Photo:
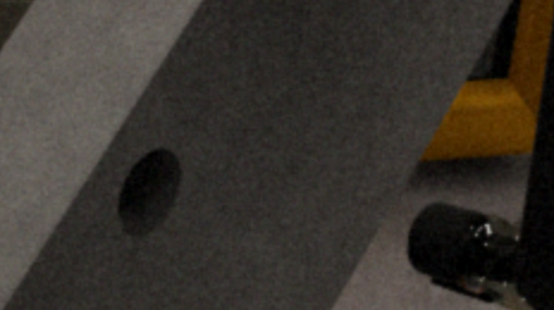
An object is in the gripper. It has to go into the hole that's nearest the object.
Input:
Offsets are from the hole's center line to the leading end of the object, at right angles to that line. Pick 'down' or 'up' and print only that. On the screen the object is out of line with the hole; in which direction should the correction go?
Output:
down
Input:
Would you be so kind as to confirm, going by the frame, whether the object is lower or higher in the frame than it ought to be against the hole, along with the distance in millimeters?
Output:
Higher, 8.1 mm
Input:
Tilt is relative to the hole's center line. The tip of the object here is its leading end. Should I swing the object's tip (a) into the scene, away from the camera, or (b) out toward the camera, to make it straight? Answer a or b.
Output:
b
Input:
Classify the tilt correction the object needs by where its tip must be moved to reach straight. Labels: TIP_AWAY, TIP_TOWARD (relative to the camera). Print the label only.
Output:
TIP_TOWARD
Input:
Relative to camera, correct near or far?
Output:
Near
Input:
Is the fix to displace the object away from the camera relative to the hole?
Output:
No
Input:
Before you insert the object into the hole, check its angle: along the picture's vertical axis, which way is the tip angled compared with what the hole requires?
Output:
Down
